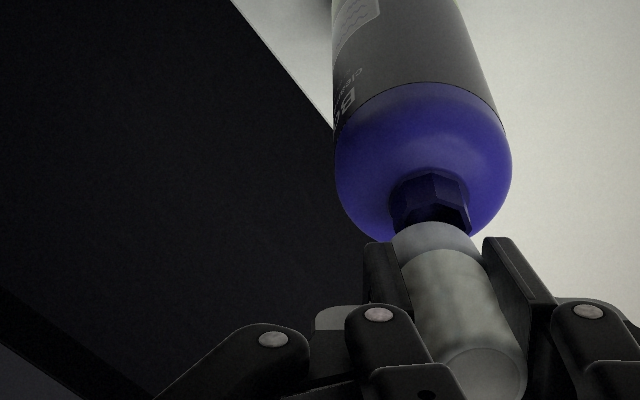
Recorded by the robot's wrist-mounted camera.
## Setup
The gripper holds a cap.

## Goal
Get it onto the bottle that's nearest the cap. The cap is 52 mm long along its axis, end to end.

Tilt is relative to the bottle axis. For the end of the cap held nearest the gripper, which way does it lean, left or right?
right

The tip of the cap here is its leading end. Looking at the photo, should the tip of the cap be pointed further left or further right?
It should be pointed further right.

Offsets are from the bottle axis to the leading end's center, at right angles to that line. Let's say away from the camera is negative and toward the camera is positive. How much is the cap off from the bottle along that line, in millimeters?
-3.5 mm

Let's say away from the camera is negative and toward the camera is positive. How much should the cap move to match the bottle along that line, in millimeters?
+3.5 mm

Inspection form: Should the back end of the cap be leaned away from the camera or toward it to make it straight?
The back end should be leaned 18° away from the camera.

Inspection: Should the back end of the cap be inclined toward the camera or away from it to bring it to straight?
The back end should be inclined 18° away from the camera.
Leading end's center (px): (428, 268)
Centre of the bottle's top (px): (432, 228)
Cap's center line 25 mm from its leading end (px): (449, 316)
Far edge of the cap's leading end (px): (438, 312)
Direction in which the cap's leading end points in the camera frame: [-0.03, -0.32, 0.95]
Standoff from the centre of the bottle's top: 10.5 mm
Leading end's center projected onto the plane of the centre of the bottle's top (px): (424, 240)
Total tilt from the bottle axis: 19°
